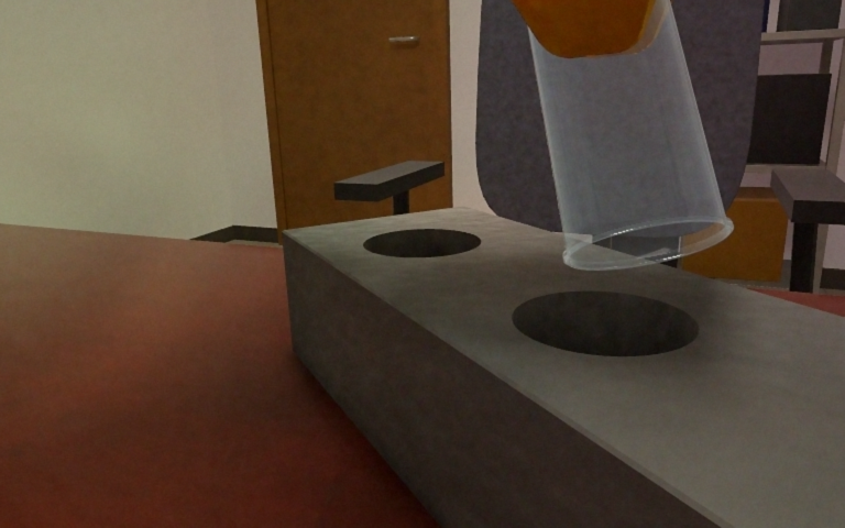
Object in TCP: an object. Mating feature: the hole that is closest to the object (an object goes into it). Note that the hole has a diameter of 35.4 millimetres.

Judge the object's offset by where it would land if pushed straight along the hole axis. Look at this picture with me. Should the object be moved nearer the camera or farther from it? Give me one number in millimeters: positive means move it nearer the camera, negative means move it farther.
+5 mm

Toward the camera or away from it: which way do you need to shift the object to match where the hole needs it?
Toward

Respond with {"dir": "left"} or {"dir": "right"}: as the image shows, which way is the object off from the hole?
{"dir": "right"}

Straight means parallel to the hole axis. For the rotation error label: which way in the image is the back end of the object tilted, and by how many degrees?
Left, 15°

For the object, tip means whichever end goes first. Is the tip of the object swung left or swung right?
It's swung right.

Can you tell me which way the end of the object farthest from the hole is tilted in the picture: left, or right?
Left
